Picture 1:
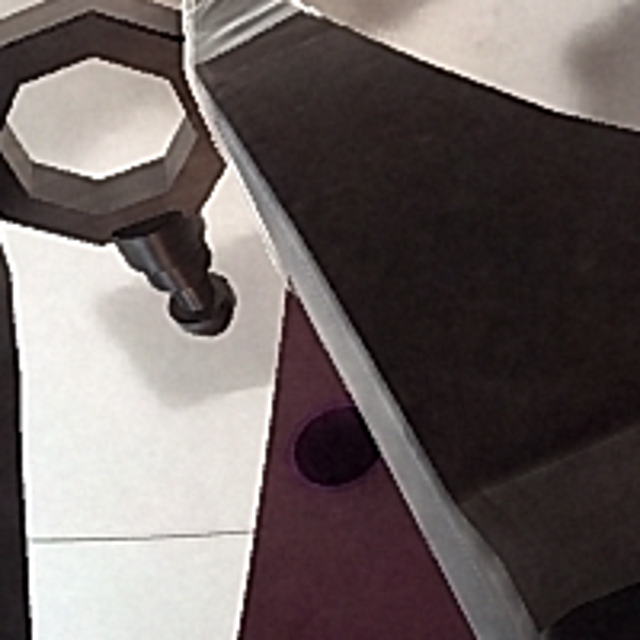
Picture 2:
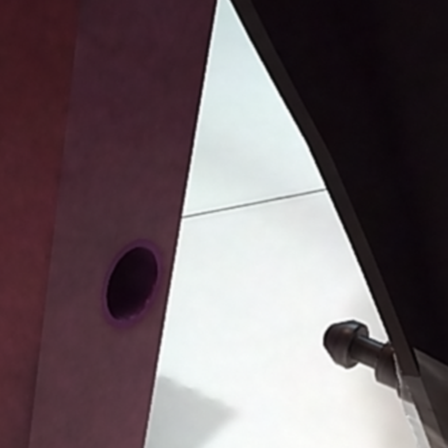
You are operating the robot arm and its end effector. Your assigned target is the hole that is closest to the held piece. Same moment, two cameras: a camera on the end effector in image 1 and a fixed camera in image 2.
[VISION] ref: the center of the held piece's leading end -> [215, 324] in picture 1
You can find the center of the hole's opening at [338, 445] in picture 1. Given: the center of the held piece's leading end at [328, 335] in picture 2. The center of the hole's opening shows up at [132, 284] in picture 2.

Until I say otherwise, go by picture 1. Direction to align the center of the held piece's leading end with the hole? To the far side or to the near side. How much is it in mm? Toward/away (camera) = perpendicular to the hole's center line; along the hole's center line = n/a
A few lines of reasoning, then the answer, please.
Picture 1: leading end at [215, 324], hole at [338, 445]
Picture 2: leading end at [328, 335], hole at [132, 284]
Let g be the gap along the axis, d the offset away from picture 1's camera, and s the offset to the right in picture 1
s ≈ -4.3 mm
In picture 1 it looks 15.3 mm out along the axis: 0.57 g + 0.82 d + 0.03 s = 15.3
In picture 2 it looks 24.1 mm out along the axis: 0.82 g + 0.45 d - 0.35 s = 24.1
Solving: g = 27.9 mm, d = -0.5 mm
Answer: Far side, 0.5 mm
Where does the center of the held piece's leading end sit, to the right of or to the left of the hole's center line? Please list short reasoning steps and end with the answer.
Leading end at [215, 324], hole at [338, 445]
Gap along the axis ≈ 27.5 mm
Pushed straight in, it lands at [305, 467]
Its miss has a component of 39.5 px left
Scale that way ≈ 9.25 px/mm
Offset = 39.5 / 9.25 = 4.3 mm
Answer: Left
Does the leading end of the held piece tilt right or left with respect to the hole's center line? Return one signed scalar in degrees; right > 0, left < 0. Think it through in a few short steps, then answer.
Leading end at [215, 324]
30 mm back along its center line: [74, 84]
If it were straight, that would be at [68, 87]
The difference has a component of 5.9 px right
At about 13.36 px/mm, that's 5.9 / 13.36 = 0.4 mm
Its rear end leans asin(0.4 / 30) = 1° that way, so its leading end points left
Answer: -1
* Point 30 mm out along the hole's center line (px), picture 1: [245, 283]
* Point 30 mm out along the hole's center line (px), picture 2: [326, 365]
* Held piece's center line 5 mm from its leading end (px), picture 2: [362, 349]
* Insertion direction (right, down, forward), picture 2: [-0.87, -0.38, 0.32]
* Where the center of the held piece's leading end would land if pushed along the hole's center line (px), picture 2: [152, 263]
